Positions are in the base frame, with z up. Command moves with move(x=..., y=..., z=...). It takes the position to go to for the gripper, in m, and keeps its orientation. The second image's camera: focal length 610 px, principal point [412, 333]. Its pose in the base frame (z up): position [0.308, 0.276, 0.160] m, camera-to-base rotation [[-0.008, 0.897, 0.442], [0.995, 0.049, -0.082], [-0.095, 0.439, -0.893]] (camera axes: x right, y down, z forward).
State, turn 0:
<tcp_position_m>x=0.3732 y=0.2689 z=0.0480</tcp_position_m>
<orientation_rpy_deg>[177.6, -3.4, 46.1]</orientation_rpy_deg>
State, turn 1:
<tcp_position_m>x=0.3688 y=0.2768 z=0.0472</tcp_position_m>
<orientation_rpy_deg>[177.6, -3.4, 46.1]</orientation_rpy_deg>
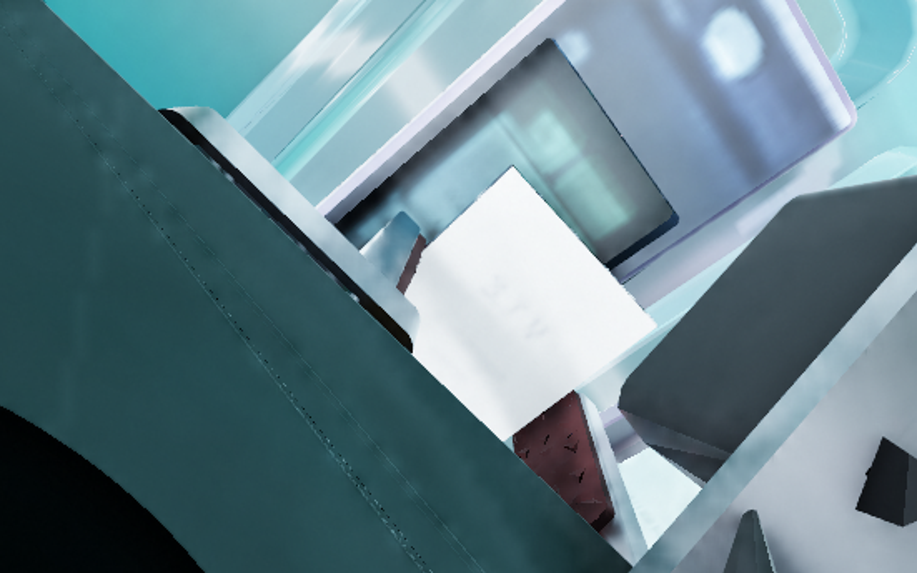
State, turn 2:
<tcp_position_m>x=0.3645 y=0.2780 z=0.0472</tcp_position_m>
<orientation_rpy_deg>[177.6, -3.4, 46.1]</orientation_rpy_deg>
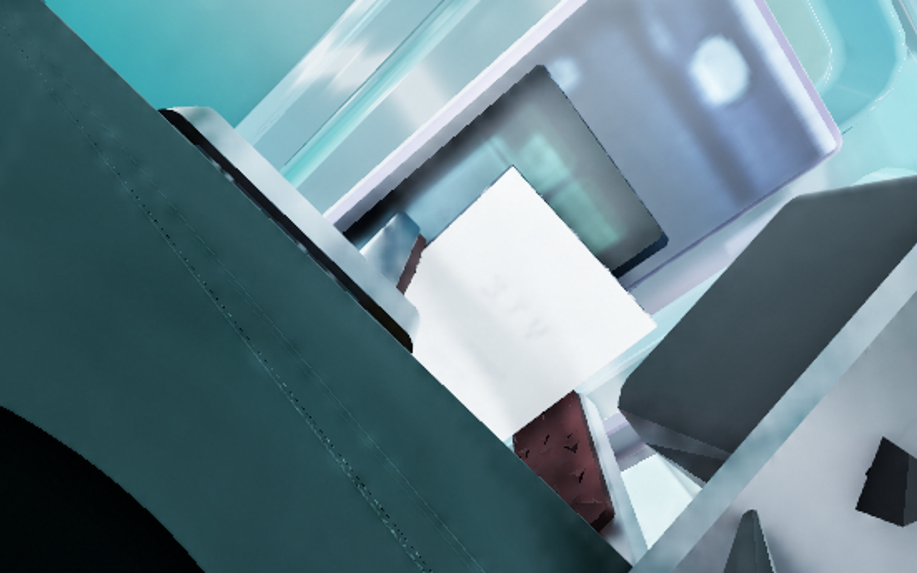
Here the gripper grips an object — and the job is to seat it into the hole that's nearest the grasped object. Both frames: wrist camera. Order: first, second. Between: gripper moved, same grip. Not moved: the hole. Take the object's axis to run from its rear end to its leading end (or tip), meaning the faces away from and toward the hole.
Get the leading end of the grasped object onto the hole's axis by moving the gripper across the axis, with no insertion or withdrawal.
move(x=0.3477, y=0.2790, z=0.0472)

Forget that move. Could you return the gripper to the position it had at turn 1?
move(x=0.3688, y=0.2768, z=0.0472)
